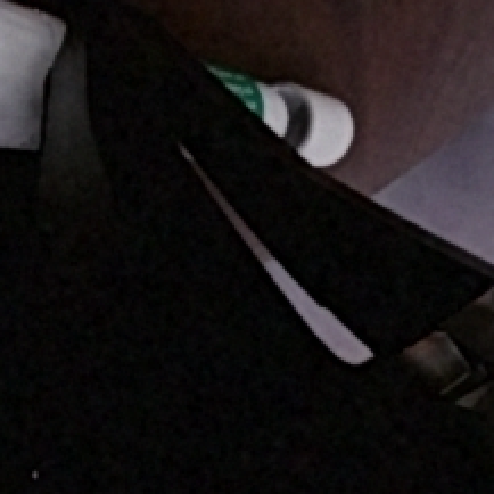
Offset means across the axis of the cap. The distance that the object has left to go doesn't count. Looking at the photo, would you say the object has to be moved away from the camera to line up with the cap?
No
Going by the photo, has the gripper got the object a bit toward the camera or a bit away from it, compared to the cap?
A bit away from the camera, 2.5 mm.
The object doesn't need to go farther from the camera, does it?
No, it doesn't.
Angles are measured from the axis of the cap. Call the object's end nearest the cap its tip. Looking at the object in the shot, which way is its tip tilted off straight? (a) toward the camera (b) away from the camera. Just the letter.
b
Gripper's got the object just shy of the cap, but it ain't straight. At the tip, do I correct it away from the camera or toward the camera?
Toward
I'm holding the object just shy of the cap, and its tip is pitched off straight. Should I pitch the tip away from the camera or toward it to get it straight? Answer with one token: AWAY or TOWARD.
TOWARD
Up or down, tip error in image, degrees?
Up 3°
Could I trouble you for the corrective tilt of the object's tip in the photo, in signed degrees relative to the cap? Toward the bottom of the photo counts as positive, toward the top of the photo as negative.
+3°
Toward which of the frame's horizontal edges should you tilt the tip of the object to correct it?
Toward the bottom edge
